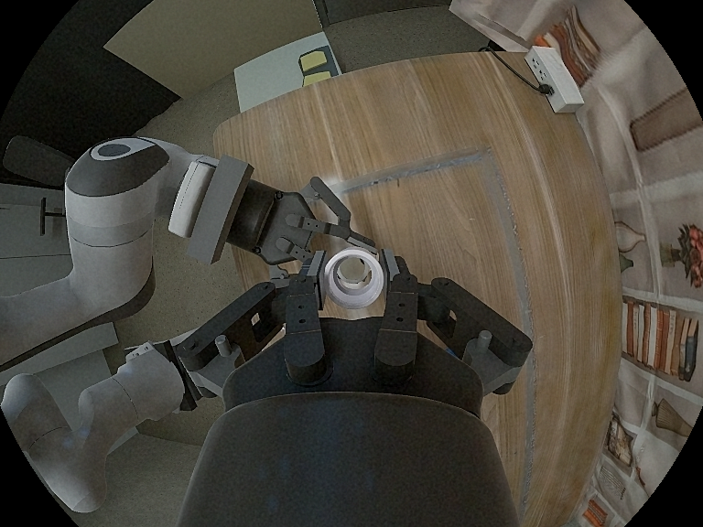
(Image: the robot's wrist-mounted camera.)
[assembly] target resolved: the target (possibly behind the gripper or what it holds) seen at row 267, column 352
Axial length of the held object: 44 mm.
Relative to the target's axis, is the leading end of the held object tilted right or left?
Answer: Left

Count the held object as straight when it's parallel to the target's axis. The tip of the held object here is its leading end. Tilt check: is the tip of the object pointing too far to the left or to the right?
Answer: left

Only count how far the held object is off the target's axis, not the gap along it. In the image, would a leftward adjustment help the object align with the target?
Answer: Yes

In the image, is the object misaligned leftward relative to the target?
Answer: No

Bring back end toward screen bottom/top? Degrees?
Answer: Toward screen top, 2°

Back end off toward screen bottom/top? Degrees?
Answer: Toward screen bottom, 2°

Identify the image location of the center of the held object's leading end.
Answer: (355, 270)

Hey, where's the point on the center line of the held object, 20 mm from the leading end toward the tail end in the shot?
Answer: (354, 274)

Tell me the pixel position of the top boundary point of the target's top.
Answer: (352, 250)

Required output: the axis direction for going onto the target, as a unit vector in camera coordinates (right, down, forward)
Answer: [0.13, -0.06, 0.99]

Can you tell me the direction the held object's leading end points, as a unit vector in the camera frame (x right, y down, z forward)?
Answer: [0.04, -0.10, 0.99]

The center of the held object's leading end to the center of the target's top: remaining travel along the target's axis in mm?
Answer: Unclear from nearly end-on: roughly 22 to 44 mm. A look from the side would settle it.

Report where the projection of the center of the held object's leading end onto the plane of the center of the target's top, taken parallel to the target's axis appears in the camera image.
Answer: (358, 267)

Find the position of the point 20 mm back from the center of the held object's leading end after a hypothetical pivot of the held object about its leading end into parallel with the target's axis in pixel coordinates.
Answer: (351, 272)

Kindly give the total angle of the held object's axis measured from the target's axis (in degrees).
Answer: 6 deg
